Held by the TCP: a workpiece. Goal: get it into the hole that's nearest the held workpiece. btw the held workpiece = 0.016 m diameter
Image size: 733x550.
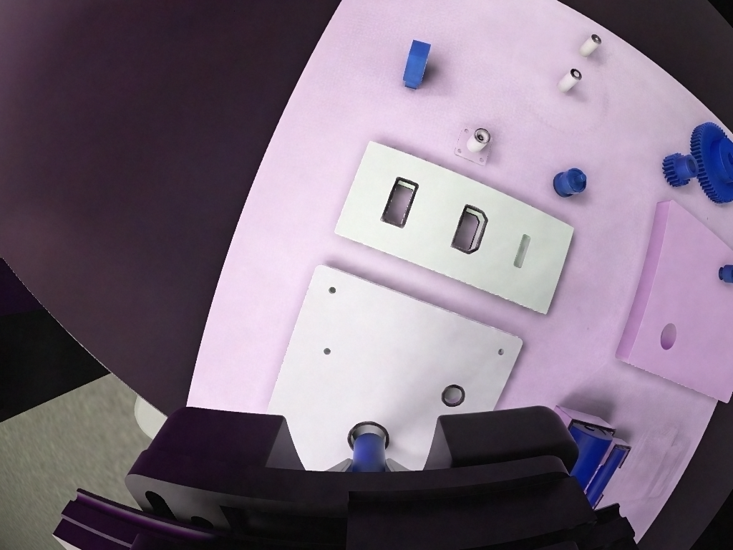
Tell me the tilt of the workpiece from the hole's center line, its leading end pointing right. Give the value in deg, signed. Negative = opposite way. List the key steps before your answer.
Leading end at (369, 445)
20 mm back along its center line: (369, 465)
If it were straight, that would be at (368, 466)
The difference has a component of 0.2 px right
At about 2.15 px/mm, that's 0.2 / 2.15 = 0.1 mm
Its tail end leans asin(0.1 / 20) = 0° that way
Answer: 0
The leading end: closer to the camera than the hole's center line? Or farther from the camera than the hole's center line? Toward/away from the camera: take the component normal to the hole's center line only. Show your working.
Leading end at (369, 445), hole at (368, 439)
Gap along the axis ≈ 2.7 mm
Pushed straight in, it lands at (369, 443)
Its miss has a component of 3.3 px farther from the camera
Scale that way ≈ 1.61 px/mm
Offset = 3.3 / 1.61 = 2.0 mm
Answer: farther
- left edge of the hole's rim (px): (351, 439)
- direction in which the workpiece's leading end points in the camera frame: [0.01, -0.02, 1.00]
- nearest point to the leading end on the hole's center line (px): (368, 442)
